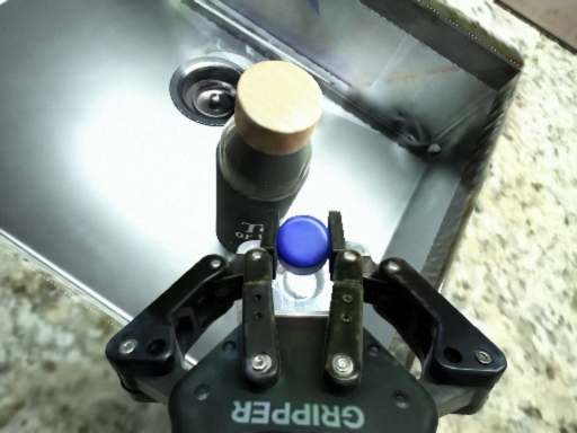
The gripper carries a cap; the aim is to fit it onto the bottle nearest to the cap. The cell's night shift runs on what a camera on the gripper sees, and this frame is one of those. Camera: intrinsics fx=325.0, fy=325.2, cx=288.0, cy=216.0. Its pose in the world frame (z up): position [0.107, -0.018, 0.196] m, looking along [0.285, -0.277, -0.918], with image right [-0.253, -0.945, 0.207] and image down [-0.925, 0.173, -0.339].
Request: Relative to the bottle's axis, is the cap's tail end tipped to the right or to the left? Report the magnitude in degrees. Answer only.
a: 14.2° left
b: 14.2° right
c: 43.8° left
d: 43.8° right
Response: a
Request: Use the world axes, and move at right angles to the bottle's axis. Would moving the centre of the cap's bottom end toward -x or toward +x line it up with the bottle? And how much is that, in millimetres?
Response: -x, 16 mm
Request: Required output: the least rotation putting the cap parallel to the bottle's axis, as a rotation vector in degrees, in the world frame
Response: [13, -5, 0]
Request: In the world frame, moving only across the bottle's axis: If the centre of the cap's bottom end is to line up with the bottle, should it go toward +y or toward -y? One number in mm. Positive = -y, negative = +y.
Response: -1
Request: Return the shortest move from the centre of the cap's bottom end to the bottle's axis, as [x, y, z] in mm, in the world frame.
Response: [-15.6, 1.4, 0.0]
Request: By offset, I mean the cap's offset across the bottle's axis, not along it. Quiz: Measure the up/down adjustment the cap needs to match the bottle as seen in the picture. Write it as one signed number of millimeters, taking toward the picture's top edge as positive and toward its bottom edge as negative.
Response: -15 mm
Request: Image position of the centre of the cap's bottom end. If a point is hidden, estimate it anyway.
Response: [302, 250]
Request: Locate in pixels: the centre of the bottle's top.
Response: [305, 277]
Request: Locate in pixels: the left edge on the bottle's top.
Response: [284, 277]
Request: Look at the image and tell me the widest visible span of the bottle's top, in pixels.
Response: 43 px
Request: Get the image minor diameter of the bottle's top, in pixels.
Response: 40 px
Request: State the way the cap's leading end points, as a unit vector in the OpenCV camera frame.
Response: [0.04, 0.36, 0.93]
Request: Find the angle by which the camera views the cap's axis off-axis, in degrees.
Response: 15.2°
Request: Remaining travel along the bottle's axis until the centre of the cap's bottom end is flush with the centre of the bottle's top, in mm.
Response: 6 mm
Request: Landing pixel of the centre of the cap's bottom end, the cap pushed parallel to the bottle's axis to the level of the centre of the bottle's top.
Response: [300, 252]
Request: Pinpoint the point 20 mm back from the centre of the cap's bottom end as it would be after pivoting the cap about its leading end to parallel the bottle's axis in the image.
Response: [312, 240]
